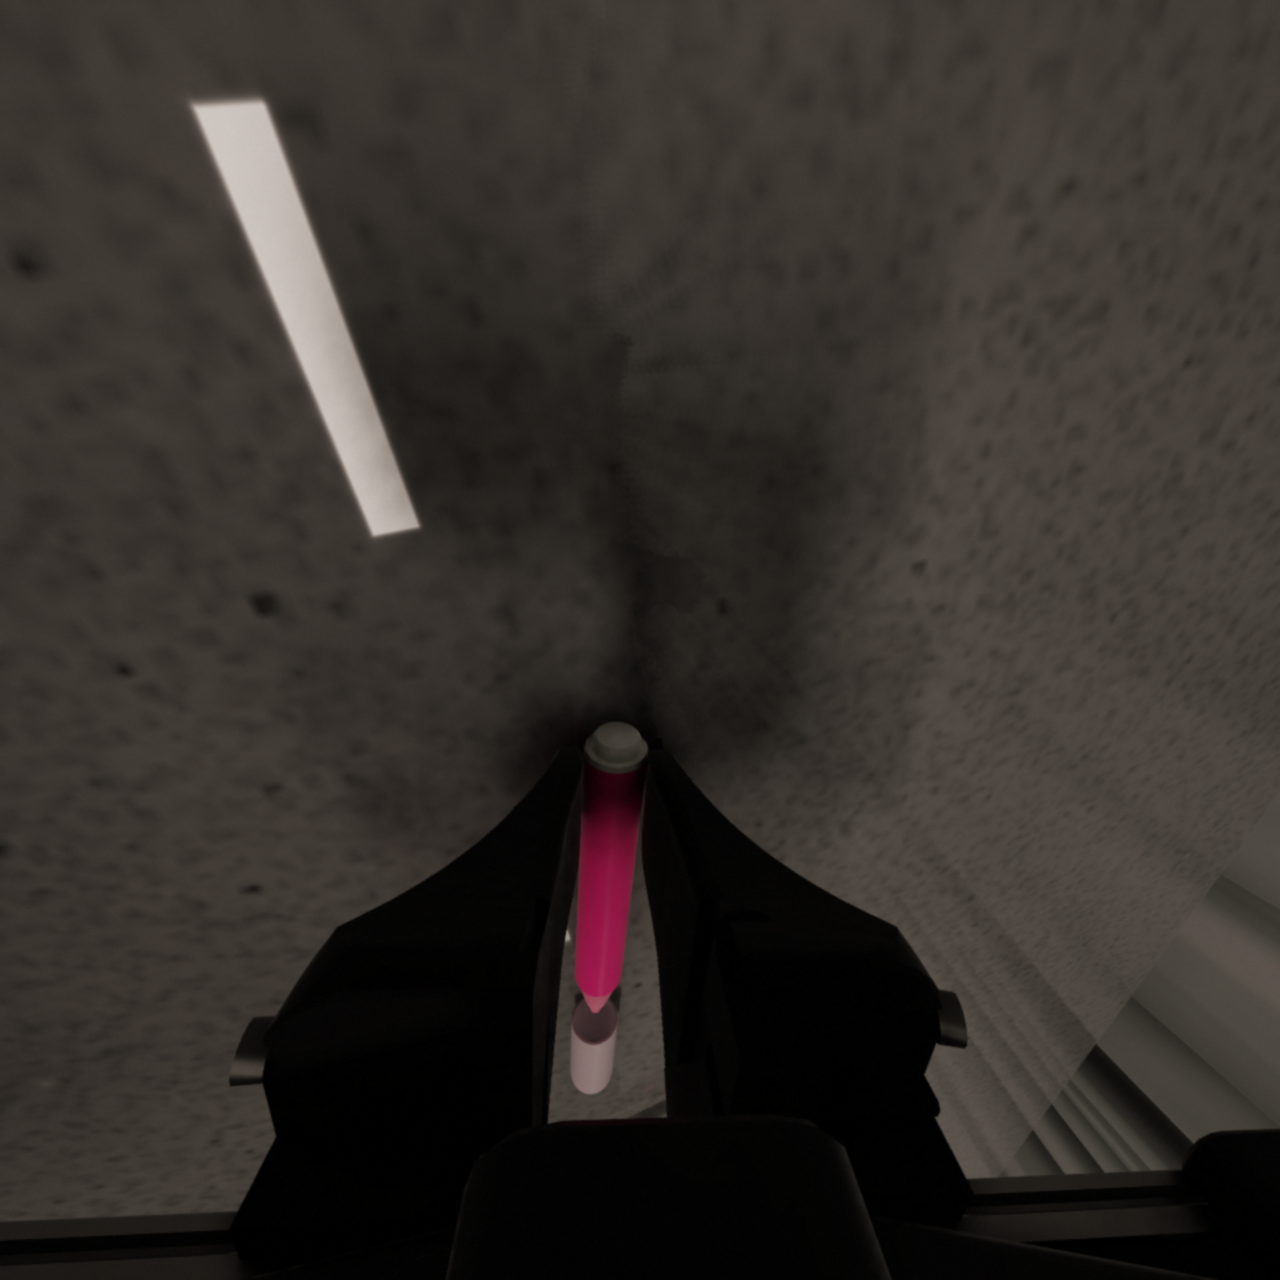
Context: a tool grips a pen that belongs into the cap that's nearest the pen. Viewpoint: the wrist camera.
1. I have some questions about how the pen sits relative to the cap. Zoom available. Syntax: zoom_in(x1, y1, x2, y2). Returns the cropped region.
zoom_in(500, 950, 630, 1080)
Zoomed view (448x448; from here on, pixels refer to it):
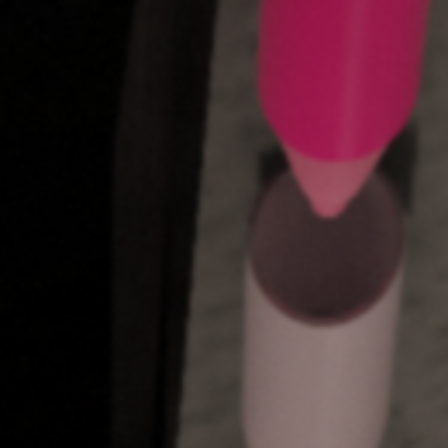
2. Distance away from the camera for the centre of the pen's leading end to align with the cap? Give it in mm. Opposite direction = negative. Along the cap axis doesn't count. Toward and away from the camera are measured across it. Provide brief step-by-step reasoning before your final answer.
Leading end at (328, 202), cap at (326, 232)
Gap along the axis ≈ 1.3 mm
Pushed straight in, it lands at (328, 210)
Its miss has a component of 22.5 px farther from the camera
Scale that way ≈ 11.35 px/mm
Offset = 22.5 / 11.35 = 2.0 mm
=> -2.0
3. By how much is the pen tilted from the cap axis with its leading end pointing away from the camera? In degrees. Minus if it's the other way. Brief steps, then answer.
Leading end at (328, 202)
30 mm back along its center line: (342, 27)
If it were straight, that would be at (339, 26)
The difference has a component of 0.5 px closer to the camera
At about 11.17 px/mm, that's 0.5 / 11.17 = 0.0 mm
Its rear end leans asin(0.0 / 30) = 0° that way
=> 0
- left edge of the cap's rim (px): (255, 230)
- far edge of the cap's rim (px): (332, 153)
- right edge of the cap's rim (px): (398, 234)
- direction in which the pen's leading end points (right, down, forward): [-0.09, 0.89, 0.44]
